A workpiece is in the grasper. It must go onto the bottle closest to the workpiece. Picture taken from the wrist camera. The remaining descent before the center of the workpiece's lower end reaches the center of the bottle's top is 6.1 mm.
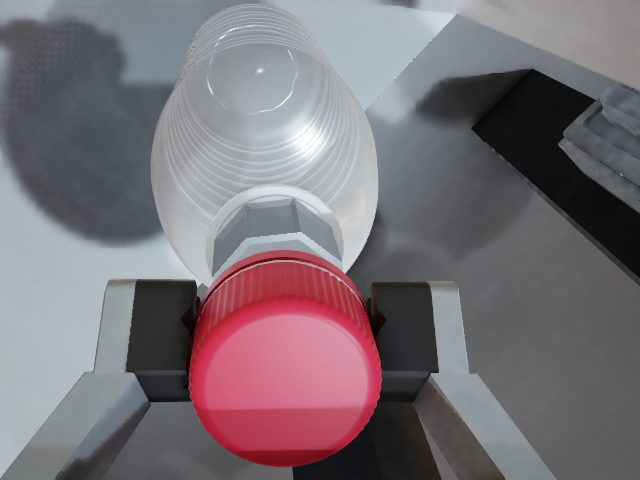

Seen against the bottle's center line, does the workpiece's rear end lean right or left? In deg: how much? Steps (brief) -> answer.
Leading end at (282, 330)
20 mm back along its center line: (286, 385)
If it were straight, that would be at (289, 395)
The difference has a component of 2.3 px left
At about 6.35 px/mm, that's 2.3 / 6.35 = 0.4 mm
Its rear end leans asin(0.4 / 20) = 1° that way, so its leading end points right
Final answer: 1 degree left
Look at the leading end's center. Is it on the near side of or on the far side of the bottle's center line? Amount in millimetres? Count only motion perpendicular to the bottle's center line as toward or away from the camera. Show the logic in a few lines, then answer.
Leading end at (282, 330), bottle at (280, 293)
Gap along the axis ≈ 6.1 mm
Pushed straight on, it lands at (280, 313)
Its miss has a component of 20.0 px to the far side
Scale that way ≈ 4.62 px/mm
Offset = 20.0 / 4.62 = 4.3 mm
Final answer: 4.3 mm to the far side
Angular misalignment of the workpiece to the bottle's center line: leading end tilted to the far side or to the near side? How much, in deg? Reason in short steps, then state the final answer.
If it were straight, the workpiece would be seen about 31° from end-on
It's seen about 25° from end-on
Its rear end leans 31 - 25 = 6° to the near side, so its leading end points to the far side
Final answer: 6 degrees to the far side
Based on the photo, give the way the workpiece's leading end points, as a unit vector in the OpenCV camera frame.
[-0.08, -0.31, 0.95]
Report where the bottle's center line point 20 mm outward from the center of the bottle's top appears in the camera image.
(287, 351)
